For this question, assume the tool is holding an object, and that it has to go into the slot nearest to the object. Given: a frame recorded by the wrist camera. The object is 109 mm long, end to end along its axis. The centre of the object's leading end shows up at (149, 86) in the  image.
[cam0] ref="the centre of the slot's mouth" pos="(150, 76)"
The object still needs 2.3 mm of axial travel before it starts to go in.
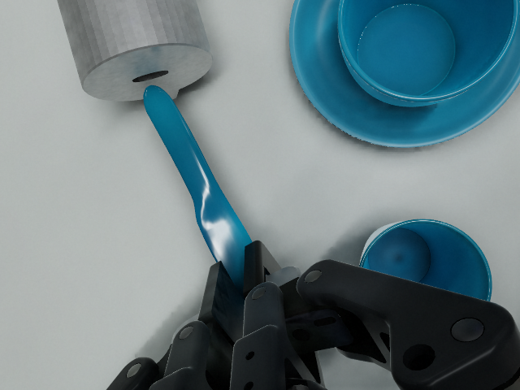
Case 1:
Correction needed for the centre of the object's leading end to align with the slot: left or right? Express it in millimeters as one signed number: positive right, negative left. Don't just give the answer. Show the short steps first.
Leading end at (149, 86), slot at (150, 76)
Gap along the axis ≈ 2.3 mm
Pushed straight in, it lands at (147, 81)
Its miss has a component of 4.3 px left
Scale that way ≈ 2.53 px/mm
Offset = 4.3 / 2.53 = 1.7 mm
=> +1.7
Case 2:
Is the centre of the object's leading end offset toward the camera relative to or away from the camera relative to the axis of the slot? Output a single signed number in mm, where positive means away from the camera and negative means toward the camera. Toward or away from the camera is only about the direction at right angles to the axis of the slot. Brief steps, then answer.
Leading end at (149, 86), slot at (150, 76)
Gap along the axis ≈ 2.3 mm
Pushed straight in, it lands at (147, 81)
Its miss has a component of 4.2 px away from the camera
Scale that way ≈ 0.92 px/mm
Offset = 4.2 / 0.92 = 4.6 mm
=> +4.6
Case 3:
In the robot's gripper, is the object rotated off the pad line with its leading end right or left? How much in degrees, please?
right, 2°
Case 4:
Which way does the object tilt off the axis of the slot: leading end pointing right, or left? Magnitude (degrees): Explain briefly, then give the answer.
Leading end at (149, 86)
50 mm back along its center line: (207, 194)
If it were straight, that would be at (183, 204)
The difference has a component of 25.2 px right
At about 2.5 px/mm, that's 25.2 / 2.5 = 10.1 mm
Its rear end leans asin(10.1 / 50) = 12° that way, so its leading end points left
=> left, 12°
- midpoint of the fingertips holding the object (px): (248, 271)
